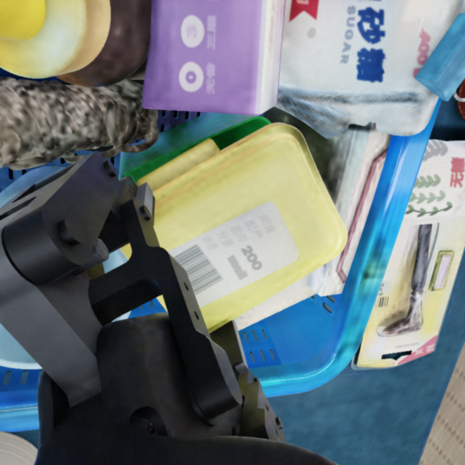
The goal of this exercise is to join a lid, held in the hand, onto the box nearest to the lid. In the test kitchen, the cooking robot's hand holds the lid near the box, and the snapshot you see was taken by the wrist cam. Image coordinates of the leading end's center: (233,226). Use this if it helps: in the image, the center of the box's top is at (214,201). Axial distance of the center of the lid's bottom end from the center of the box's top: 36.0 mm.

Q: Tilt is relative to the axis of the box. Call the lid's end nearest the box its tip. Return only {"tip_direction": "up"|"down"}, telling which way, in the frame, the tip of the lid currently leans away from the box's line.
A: {"tip_direction": "down"}

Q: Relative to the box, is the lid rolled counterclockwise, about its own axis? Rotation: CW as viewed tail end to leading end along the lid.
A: yes

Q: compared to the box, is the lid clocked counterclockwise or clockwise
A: counterclockwise

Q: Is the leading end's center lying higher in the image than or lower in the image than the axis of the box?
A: higher

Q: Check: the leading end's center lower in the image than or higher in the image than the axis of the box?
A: higher

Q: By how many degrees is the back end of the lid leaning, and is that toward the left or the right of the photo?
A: 3°, toward the left.

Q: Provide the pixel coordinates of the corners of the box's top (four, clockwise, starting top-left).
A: (110,177), (268,109), (300,221), (166,284)

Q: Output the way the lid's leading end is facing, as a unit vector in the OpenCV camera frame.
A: [-0.25, -0.34, 0.91]

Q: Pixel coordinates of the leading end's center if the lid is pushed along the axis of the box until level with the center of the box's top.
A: (213,200)

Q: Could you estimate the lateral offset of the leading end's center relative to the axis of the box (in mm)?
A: 1.3

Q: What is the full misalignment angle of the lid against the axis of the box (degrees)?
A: 4
